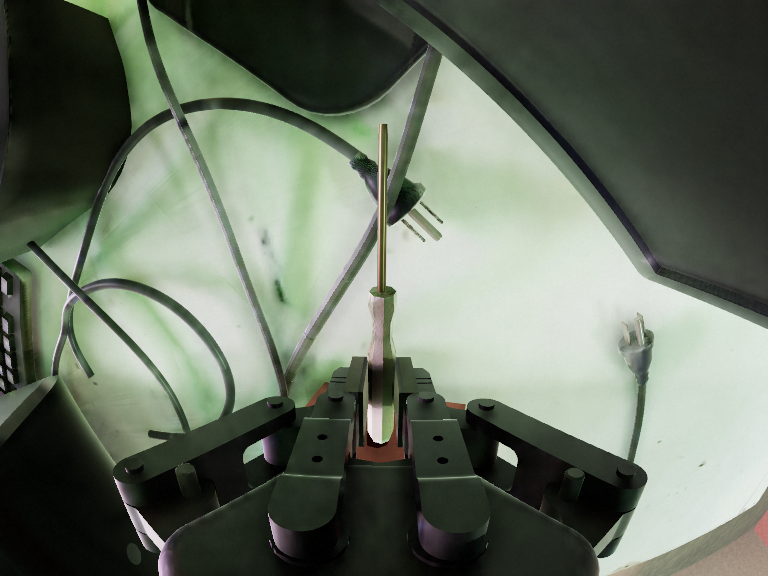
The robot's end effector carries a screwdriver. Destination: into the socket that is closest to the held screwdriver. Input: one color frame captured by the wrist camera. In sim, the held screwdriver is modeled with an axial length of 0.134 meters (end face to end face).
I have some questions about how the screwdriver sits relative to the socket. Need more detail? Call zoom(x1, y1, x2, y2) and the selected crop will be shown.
zoom(290, 350, 430, 490)
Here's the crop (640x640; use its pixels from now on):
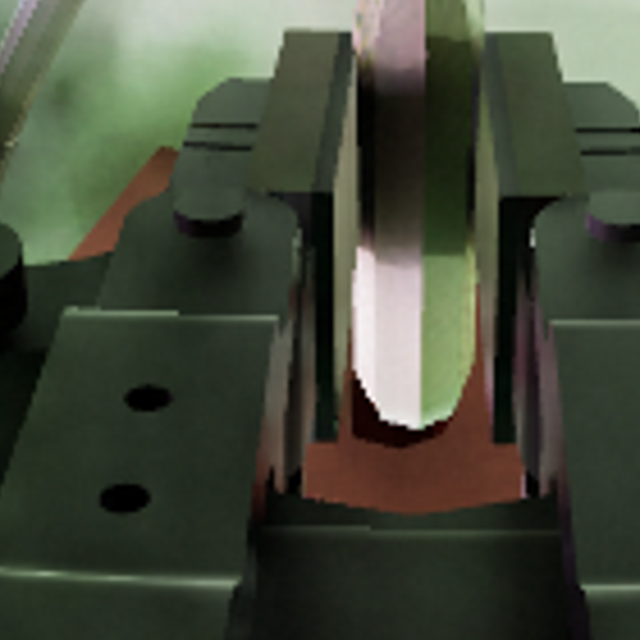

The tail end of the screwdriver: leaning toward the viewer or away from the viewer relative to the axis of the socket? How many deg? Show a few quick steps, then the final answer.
If it were straight, the screwdriver would be seen about 50° from end-on
It's seen about 42° from end-on
Its tail end leans 50 - 42 = 8° toward the viewer, so its leading end points away from the viewer
So: Toward, 8°

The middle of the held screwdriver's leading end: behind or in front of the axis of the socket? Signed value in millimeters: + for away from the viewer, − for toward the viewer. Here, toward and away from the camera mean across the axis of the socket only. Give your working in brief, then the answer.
Leading end at [414, 389], socket at [395, 406]
Gap along the axis ≈ 8.3 mm
Pushed straight in, it lands at [414, 447]
Its miss has a component of 41.2 px toward the viewer
Scale that way ≈ 5.99 px/mm
Offset = 41.2 / 5.99 = 6.9 mm
So: -6.9

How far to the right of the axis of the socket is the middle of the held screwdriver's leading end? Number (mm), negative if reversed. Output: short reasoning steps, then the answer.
Leading end at [414, 389], socket at [395, 406]
Gap along the axis ≈ 8.3 mm
Pushed straight in, it lands at [414, 447]
Its miss has a component of 18.1 px to the right
Scale that way ≈ 9.32 px/mm
Offset = 18.1 / 9.32 = 1.9 mm
So: 1.9

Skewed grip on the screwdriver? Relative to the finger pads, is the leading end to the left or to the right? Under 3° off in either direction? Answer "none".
none

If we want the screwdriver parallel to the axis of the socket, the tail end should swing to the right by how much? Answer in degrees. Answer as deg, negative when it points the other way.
0
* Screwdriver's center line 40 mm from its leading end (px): [414, 90]
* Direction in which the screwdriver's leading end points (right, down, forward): [-0.01, 0.90, 0.43]
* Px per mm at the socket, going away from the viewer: 5.8
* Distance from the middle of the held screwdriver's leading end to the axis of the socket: 7.1 mm
